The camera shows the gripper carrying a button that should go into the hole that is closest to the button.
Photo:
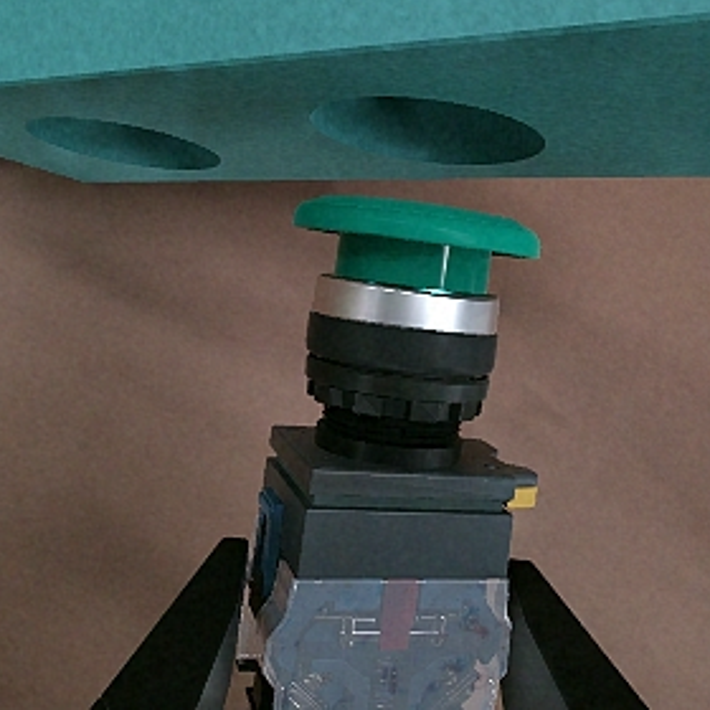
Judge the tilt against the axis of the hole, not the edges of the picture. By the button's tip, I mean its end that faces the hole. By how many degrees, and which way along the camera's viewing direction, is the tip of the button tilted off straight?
7.0° toward the camera

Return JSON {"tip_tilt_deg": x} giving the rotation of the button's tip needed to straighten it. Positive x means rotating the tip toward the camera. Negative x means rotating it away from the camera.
{"tip_tilt_deg": -7.0}

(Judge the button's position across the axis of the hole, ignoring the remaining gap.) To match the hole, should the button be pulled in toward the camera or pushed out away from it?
Pushed out

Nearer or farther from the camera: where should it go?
farther

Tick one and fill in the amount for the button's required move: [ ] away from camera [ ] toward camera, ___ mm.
Away from camera, 10.7 mm
